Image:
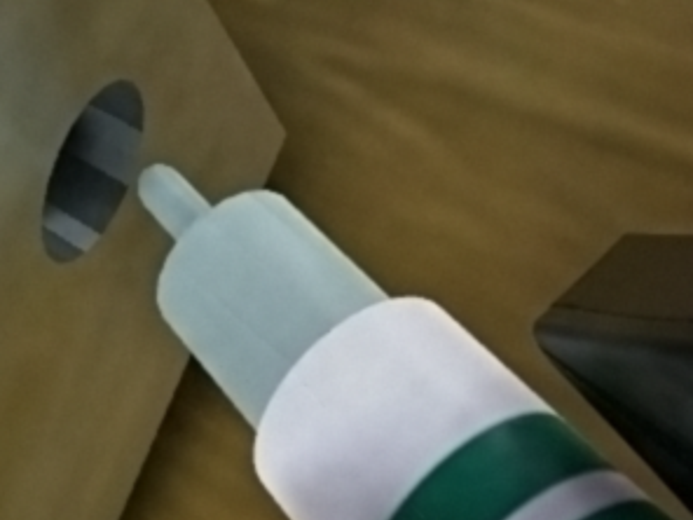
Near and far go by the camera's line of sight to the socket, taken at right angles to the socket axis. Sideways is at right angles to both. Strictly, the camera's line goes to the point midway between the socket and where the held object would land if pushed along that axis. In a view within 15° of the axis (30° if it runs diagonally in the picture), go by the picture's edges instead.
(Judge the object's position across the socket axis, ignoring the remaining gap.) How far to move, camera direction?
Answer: 1.2 mm toward the camera.

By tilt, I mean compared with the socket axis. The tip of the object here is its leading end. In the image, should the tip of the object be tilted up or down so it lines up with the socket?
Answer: down

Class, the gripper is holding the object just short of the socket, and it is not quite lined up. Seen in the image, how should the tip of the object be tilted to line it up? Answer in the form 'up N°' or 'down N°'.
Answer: down 17°

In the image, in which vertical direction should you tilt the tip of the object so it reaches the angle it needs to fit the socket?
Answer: Down

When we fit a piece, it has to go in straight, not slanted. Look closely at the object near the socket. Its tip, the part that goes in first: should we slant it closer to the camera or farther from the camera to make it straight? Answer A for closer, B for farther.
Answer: A

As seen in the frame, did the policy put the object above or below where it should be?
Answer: Above

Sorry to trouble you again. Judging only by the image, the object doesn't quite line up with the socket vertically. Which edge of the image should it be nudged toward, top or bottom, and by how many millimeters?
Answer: Bottom, 1.6 mm
